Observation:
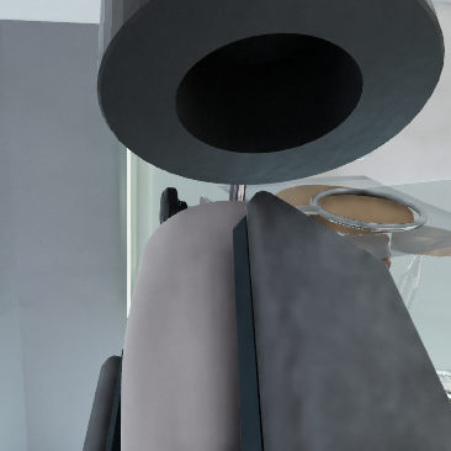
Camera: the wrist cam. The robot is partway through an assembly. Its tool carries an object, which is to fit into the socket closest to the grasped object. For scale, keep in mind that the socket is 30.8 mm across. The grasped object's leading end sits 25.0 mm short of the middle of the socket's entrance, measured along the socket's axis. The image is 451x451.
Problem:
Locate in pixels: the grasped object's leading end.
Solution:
(228, 274)

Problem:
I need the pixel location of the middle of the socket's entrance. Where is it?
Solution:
(268, 101)

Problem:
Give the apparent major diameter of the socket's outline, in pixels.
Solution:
189

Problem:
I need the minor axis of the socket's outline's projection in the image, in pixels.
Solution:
117

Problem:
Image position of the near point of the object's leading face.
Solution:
(218, 199)

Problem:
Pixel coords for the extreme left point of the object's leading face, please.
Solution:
(140, 281)

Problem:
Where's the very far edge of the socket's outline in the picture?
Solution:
(269, 152)

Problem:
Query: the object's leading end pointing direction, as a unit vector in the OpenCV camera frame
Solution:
[0.02, -0.56, 0.83]

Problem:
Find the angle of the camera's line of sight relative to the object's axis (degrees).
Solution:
40

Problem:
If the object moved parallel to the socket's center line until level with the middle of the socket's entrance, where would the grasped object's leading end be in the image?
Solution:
(218, 148)

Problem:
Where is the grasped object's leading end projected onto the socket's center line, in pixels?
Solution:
(285, 238)

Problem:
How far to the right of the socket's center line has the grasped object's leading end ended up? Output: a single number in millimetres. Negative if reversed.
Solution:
-9.4

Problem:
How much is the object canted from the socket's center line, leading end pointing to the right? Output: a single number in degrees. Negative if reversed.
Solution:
+1

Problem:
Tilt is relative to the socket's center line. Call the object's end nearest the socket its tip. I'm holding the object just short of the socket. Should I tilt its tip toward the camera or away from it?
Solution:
Toward the camera.

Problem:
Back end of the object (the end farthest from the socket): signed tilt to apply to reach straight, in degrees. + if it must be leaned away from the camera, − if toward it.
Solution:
29°

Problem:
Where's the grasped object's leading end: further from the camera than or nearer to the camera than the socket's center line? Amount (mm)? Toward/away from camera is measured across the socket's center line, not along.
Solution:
12.2 mm further
